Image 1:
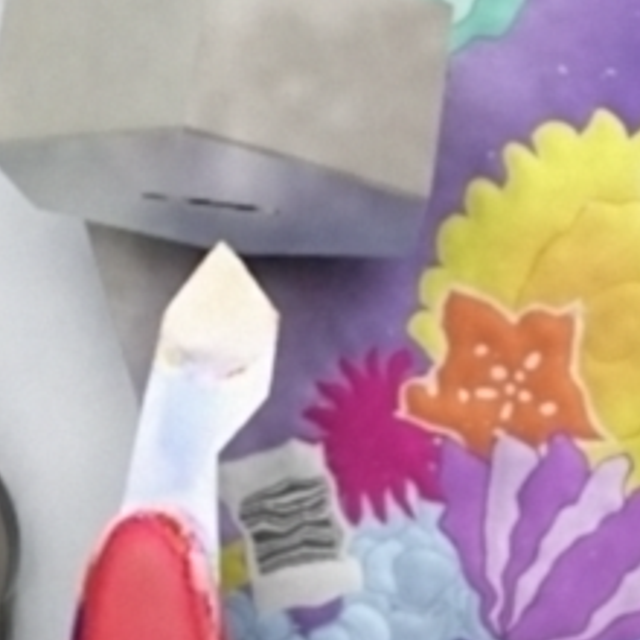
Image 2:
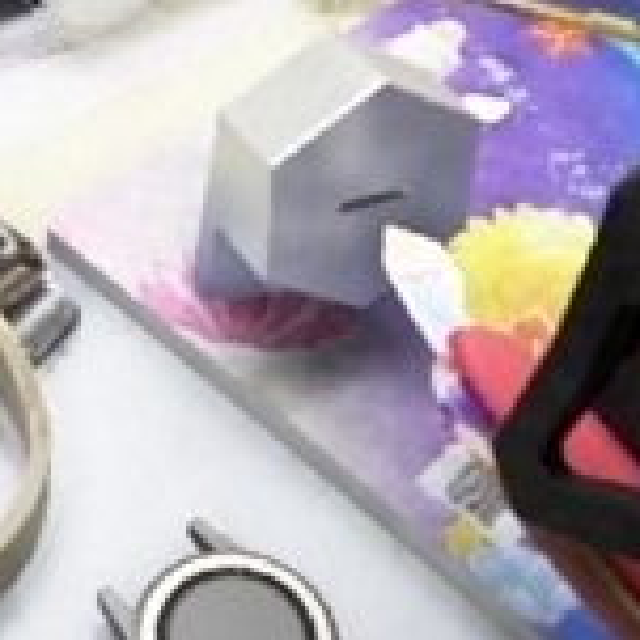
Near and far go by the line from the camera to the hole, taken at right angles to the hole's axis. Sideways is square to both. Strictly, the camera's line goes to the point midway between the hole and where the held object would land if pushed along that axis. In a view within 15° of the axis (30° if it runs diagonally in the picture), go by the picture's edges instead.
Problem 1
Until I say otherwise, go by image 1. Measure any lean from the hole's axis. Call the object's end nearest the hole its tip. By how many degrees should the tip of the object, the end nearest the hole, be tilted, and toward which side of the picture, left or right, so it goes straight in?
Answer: 5° to the right
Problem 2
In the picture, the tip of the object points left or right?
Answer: left
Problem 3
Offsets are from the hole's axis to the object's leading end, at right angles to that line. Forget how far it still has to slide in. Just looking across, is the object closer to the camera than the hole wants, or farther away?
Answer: farther away
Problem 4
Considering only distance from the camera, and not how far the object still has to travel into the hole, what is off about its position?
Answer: It is too far from the camera
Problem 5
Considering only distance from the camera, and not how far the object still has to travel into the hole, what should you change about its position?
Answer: Move it closer to the camera
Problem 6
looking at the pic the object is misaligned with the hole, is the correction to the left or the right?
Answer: to the left
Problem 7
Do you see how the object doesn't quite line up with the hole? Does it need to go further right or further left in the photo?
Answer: It needs to go further left.
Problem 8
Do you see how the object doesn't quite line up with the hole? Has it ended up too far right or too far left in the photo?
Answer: It's ended up too far right.
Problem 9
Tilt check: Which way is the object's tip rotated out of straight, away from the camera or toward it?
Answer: The tip is rotated 9° toward the camera.
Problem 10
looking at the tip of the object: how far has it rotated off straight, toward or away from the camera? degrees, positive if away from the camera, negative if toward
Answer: -9°
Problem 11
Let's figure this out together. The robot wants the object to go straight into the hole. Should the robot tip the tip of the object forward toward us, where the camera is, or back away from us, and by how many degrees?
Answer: Back away from us, 9 degrees.
